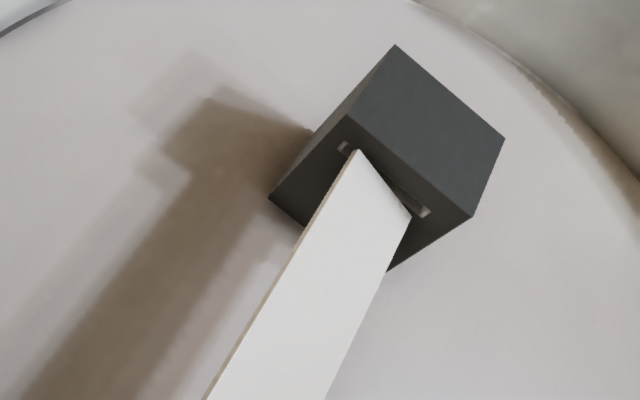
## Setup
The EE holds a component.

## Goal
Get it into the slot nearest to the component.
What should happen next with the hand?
Roll the component 19 deg counterclockwise, as seen from its back end. Then push it straight in.
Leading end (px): (384, 183)
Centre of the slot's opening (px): (384, 180)
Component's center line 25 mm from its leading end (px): (359, 227)
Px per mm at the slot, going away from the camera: 1.7
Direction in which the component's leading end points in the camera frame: [0.42, -0.68, 0.61]

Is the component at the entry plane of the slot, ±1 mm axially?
Yes
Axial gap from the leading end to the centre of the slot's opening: 1 mm
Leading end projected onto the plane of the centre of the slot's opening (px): (384, 181)
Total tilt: 2 deg
